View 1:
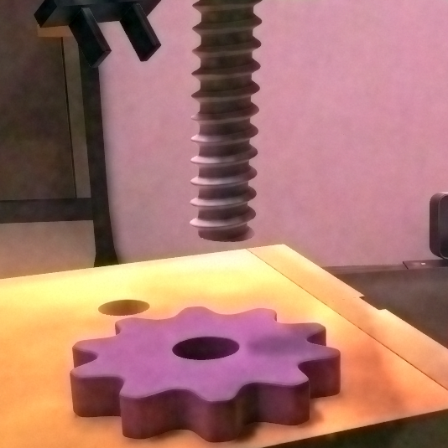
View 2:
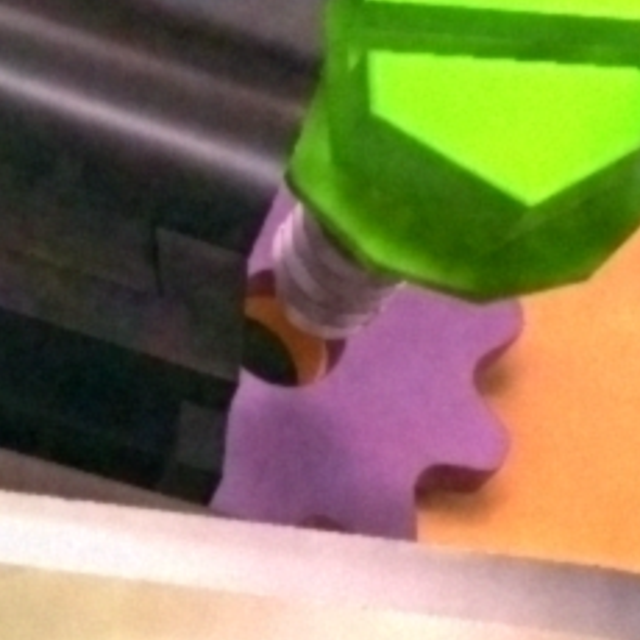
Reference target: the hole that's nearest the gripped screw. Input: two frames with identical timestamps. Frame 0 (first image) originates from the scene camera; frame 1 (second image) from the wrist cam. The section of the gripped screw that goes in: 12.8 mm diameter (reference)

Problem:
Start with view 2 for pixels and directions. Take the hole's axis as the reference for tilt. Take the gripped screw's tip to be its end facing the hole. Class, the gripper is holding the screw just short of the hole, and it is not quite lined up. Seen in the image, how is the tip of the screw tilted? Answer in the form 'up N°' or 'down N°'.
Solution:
up 4°
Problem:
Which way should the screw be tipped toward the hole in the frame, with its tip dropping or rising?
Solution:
dropping
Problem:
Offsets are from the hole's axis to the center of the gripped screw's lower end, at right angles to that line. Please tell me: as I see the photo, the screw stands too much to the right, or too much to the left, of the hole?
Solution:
Too much to the left
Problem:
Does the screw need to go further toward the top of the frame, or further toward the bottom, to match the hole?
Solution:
Further toward the top
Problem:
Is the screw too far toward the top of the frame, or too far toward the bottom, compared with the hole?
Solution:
Too far toward the bottom
